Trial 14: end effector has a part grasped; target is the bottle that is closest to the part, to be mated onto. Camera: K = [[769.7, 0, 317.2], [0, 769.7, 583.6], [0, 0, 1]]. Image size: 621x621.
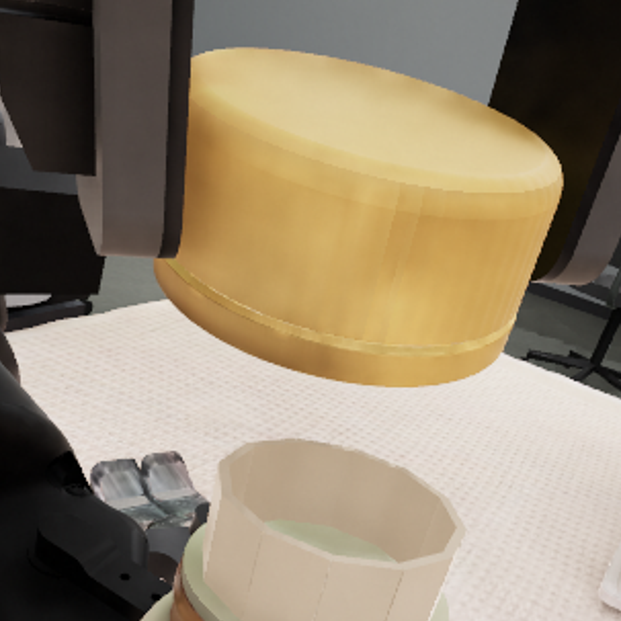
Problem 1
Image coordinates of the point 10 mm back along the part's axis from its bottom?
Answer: (355,197)

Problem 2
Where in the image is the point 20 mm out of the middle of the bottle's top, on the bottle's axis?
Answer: (388,350)

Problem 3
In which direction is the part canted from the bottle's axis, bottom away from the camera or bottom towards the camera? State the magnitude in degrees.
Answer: 11 deg away

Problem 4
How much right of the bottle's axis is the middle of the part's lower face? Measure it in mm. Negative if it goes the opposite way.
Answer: -7.9

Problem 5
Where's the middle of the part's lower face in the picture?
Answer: (334,290)

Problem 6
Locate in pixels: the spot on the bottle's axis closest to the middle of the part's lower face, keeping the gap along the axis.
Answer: (402,305)

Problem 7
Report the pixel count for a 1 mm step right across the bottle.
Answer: 7.5

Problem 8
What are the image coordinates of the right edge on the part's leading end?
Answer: (505,337)

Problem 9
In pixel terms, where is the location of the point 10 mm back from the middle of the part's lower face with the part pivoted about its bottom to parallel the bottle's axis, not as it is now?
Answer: (358,194)

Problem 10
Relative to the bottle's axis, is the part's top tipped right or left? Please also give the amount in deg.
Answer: 1 deg left

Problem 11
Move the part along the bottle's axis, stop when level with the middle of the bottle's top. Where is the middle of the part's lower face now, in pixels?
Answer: (284,486)

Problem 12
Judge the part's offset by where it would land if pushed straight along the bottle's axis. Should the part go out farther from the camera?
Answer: Yes

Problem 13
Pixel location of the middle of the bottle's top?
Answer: (344,495)

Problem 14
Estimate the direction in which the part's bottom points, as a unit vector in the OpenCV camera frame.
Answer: [-0.20, 0.69, 0.69]
